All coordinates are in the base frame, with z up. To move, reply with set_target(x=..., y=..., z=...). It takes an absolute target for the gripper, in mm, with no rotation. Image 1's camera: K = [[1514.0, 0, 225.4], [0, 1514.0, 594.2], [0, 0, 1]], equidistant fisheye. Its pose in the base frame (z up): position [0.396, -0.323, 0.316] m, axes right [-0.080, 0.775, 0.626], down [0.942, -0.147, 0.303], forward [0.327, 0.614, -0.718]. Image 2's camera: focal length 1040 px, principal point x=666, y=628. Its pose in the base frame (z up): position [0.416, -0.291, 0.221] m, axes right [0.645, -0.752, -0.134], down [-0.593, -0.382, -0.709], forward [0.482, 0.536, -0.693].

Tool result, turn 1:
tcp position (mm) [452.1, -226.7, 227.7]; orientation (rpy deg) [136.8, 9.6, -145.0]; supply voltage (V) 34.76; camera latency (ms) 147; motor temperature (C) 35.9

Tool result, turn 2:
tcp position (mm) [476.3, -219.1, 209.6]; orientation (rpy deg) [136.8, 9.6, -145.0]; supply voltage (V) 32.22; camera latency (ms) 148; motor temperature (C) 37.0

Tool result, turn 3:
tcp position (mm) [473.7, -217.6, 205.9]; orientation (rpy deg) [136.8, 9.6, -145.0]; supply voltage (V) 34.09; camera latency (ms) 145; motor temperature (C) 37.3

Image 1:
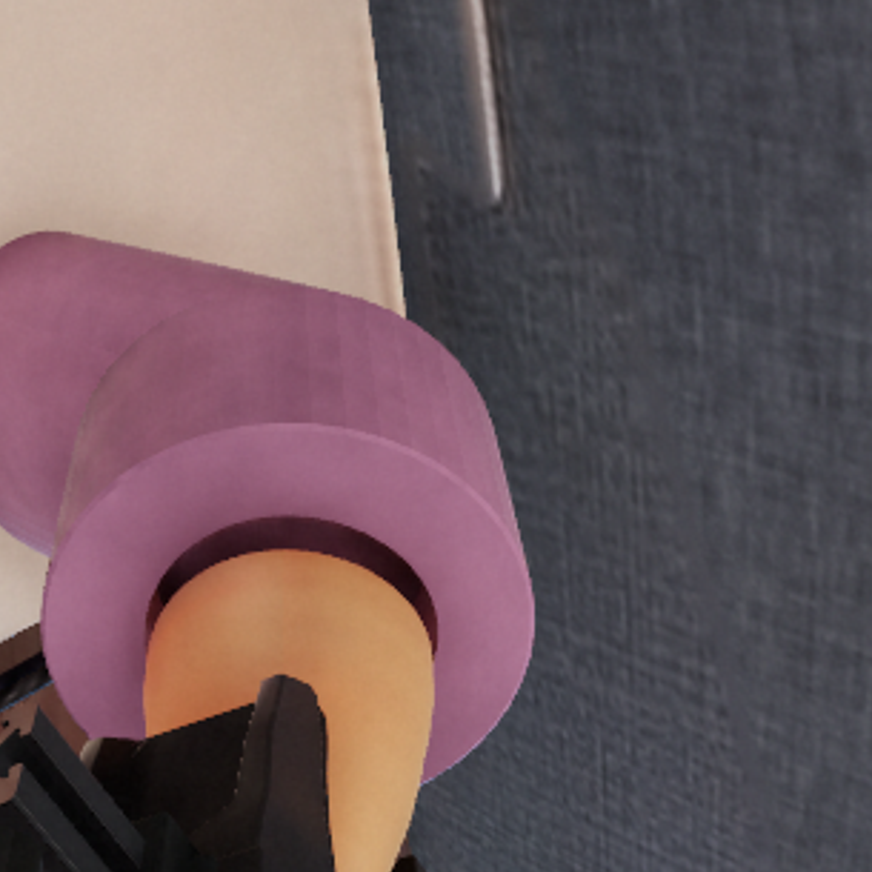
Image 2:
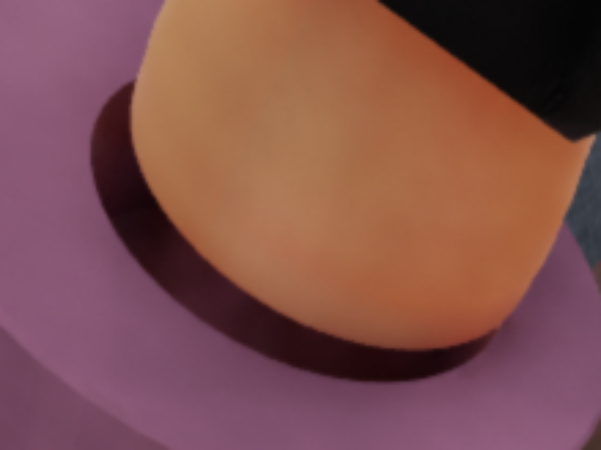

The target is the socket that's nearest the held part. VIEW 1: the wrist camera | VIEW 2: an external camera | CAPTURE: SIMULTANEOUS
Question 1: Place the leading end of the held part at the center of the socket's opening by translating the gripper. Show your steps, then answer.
Now at [473.7, -217.6, 205.9]
Move by [-2.7, 0.7, -0.9]
x: 473.7 - 2.7 = 471.0
y: -217.6 + 0.7 = -216.9
z: 205.9 - 0.9 = 205.0
=> set_target(x=471.0, y=-216.9, z=205.0)
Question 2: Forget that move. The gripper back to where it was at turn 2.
set_target(x=476.3, y=-219.1, z=209.6)
